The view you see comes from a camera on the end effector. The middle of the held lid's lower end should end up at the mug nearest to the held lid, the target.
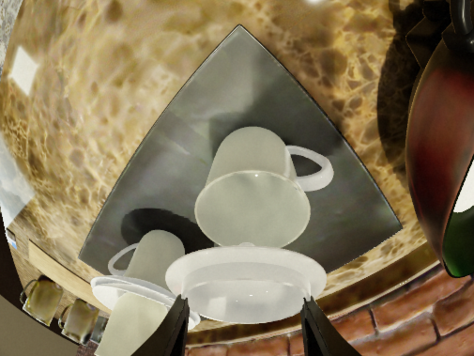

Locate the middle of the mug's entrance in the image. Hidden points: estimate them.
x=252, y=219
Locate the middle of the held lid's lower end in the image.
x=246, y=245
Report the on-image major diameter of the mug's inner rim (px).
110 px
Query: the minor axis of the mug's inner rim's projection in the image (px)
78 px
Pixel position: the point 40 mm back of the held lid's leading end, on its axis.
x=246, y=296
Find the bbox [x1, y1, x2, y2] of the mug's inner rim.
[197, 173, 307, 251]
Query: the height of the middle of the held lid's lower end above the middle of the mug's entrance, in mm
20 mm
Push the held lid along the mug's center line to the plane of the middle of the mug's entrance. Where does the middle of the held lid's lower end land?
x=247, y=224
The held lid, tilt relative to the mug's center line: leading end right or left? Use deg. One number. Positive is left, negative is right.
1
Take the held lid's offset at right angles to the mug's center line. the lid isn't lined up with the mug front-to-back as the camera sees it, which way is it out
back, away from the camera
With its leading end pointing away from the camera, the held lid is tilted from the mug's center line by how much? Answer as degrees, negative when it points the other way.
-1
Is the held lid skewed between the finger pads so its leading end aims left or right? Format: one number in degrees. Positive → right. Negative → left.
1
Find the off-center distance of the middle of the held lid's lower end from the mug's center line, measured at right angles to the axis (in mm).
7 mm
